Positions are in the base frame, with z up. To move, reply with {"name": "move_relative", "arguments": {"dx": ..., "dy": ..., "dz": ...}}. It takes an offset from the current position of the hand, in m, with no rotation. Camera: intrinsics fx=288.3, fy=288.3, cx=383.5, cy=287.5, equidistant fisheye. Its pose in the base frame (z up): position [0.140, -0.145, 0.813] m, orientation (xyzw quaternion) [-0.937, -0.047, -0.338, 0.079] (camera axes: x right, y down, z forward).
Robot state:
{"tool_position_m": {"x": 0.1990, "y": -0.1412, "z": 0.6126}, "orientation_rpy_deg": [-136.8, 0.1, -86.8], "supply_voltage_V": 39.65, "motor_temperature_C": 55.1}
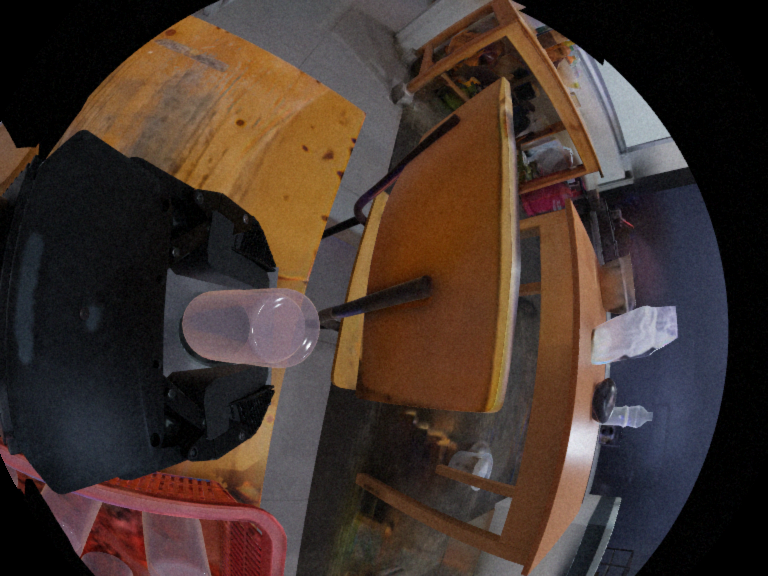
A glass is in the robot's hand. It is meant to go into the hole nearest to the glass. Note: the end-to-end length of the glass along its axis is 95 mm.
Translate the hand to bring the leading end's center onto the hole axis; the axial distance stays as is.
{"name": "move_relative", "arguments": {"dx": 0.0003, "dy": -0.0063, "dz": 0.0000}}
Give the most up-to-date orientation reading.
[-136.8, 0.1, -86.8]
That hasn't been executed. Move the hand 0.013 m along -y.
{"name": "move_relative", "arguments": {"dx": 0.0000, "dy": -0.0130, "dz": 0.0000}}
